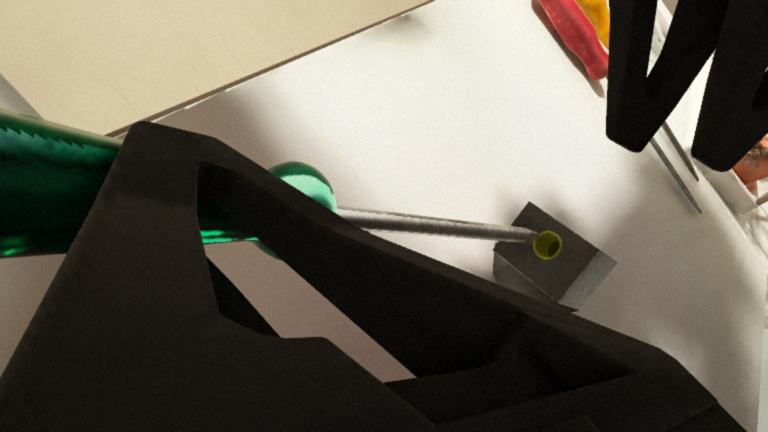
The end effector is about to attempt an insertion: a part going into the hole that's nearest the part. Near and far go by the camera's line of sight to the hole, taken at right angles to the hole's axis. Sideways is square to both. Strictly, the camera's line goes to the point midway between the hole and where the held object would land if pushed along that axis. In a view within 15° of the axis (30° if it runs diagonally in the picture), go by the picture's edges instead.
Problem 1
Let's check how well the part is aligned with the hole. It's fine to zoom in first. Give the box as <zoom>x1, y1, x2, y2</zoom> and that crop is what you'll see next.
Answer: <zoom>500, 200, 600, 300</zoom>
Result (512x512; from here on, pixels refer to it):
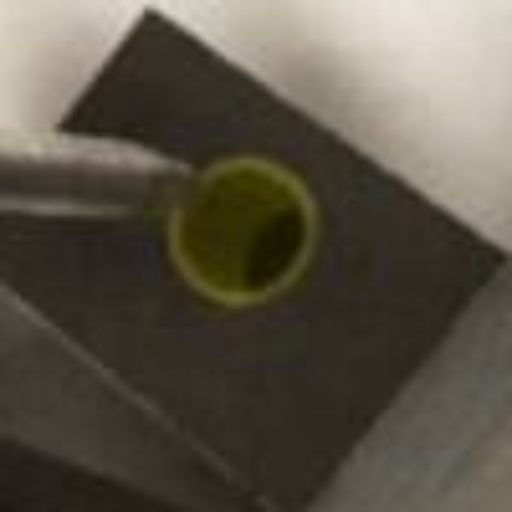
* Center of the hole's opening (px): (241,230)
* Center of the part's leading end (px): (205,188)
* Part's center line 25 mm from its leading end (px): (60,174)
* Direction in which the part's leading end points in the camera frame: [0.63, 0.07, 0.77]
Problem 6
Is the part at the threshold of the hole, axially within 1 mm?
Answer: Yes
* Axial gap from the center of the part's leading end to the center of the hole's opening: 0.7 mm
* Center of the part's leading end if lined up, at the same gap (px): (238,228)
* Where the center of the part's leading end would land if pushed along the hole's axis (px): (208,190)
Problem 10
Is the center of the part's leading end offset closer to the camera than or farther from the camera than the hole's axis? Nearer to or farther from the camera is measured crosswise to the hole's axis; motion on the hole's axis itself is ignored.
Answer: Farther
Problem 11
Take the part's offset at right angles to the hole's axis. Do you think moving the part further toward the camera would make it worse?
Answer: No
